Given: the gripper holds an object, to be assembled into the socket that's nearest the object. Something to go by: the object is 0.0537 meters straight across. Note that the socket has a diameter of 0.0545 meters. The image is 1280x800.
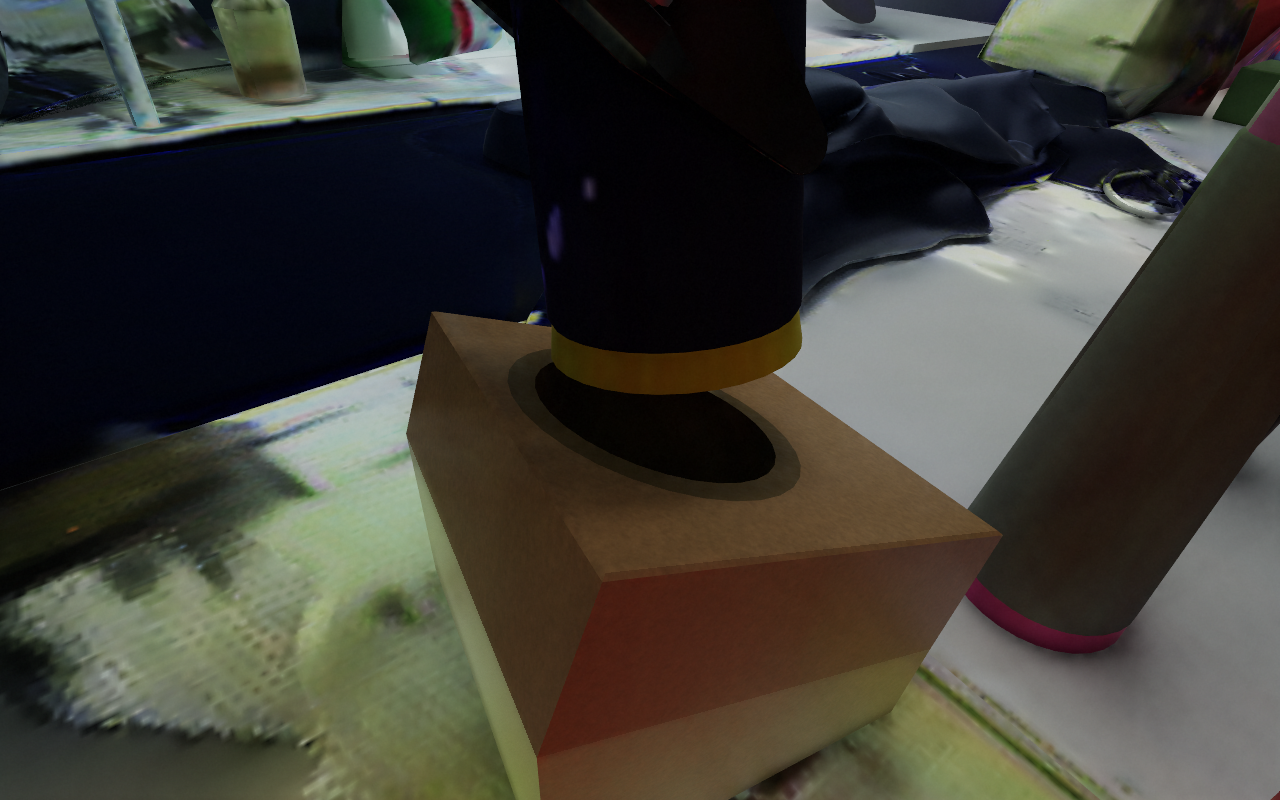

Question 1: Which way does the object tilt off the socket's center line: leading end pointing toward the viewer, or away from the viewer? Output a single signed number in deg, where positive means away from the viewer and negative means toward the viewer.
8
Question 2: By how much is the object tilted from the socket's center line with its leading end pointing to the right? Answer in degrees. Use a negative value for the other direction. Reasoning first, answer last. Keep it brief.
Leading end at (674, 339)
30 mm back along its center line: (667, 198)
If it were straight, that would be at (724, 203)
The difference has a component of 54.4 px to the left
At about 5.02 px/mm, that's 54.4 / 5.02 = 10.8 mm
Its rear end leans asin(10.8 / 30) = 21° that way, so its leading end points to the right
=> 21
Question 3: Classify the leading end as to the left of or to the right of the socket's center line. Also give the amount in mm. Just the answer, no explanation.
left, 1.8 mm
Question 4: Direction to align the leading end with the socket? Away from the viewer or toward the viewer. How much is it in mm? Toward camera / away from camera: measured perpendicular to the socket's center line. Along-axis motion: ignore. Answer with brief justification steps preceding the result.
Leading end at (674, 339), socket at (657, 412)
Gap along the axis ≈ 15.2 mm
Pushed straight in, it lands at (652, 401)
Its miss has a component of 8.5 px away from the viewer
Scale that way ≈ 1.64 px/mm
Offset = 8.5 / 1.64 = 5.2 mm
=> toward, 5.2 mm
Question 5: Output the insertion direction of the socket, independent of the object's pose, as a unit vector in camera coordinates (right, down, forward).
[-0.31, 0.88, 0.36]
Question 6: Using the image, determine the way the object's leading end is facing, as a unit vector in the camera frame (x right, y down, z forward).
[0.07, 0.89, 0.45]
